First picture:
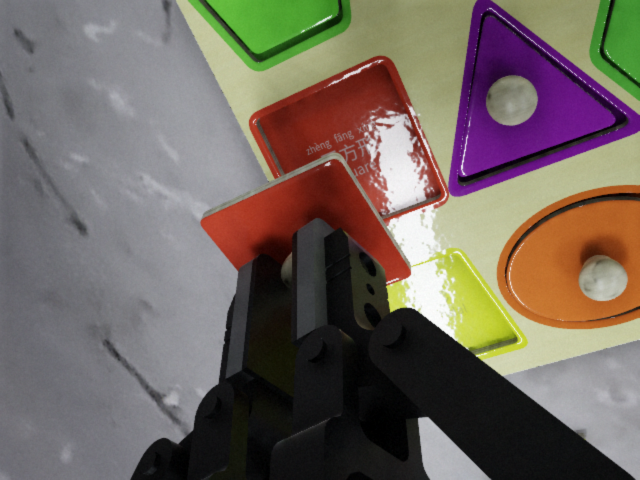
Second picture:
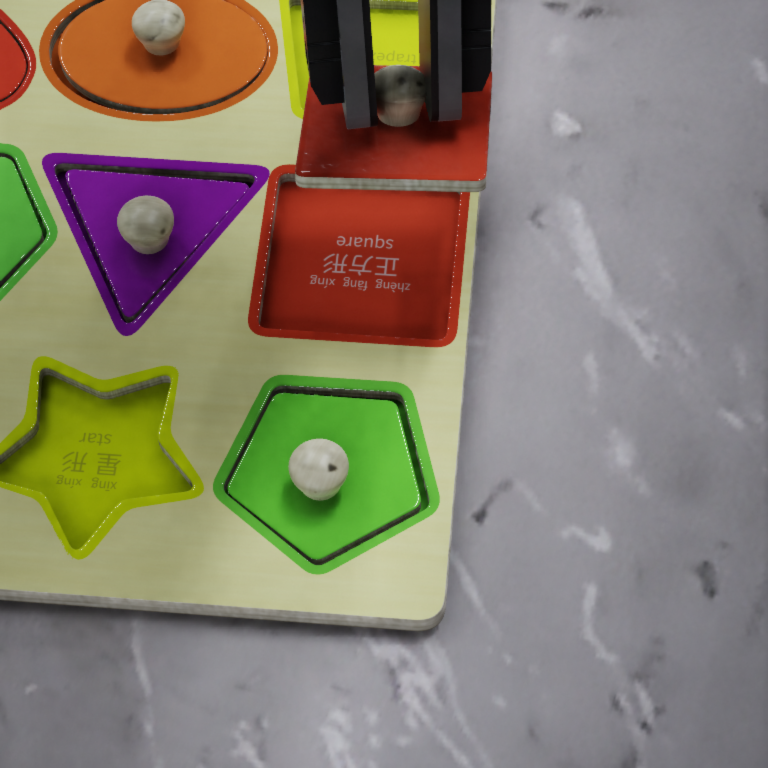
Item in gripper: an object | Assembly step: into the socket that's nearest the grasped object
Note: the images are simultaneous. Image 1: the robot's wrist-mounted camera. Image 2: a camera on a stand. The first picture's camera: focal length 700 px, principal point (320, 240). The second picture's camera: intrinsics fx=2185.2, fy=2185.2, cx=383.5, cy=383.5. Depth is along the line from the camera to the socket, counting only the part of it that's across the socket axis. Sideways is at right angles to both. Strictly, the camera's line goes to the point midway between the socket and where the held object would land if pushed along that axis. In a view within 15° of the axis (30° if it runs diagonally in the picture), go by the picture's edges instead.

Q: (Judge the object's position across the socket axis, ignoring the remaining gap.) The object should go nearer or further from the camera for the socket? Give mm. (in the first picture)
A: Nearer, 12.1 mm.

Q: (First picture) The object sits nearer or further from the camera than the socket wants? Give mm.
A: Further, 12.1 mm.

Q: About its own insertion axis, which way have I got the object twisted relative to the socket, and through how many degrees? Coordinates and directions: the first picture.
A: Counterclockwise, through 2 degrees.

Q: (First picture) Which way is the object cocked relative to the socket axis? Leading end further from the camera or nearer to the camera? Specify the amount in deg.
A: 9 deg nearer

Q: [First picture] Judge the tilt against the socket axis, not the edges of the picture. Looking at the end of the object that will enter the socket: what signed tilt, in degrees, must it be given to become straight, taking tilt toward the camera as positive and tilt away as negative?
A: -9°

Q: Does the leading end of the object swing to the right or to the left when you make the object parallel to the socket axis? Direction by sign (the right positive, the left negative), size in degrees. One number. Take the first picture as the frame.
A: 14

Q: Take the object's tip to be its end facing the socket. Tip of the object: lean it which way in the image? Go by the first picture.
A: Right
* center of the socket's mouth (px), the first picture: (347, 158)
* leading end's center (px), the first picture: (308, 241)
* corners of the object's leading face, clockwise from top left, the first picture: (199, 213), (338, 149), (413, 267), (283, 317)
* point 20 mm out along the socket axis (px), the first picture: (334, 179)
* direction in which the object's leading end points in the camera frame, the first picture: [0.07, -0.61, 0.79]
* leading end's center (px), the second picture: (396, 132)
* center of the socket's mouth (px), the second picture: (360, 253)
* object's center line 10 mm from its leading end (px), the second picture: (395, 96)
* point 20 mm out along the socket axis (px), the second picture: (357, 205)
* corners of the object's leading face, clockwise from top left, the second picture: (311, 75), (492, 79), (486, 193), (294, 188)
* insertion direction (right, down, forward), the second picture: [0.03, 0.50, 0.87]
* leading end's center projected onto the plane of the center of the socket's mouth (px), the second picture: (400, 224)
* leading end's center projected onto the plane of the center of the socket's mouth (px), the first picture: (335, 194)

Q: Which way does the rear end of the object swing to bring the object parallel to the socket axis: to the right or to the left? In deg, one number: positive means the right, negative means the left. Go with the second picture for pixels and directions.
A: -1
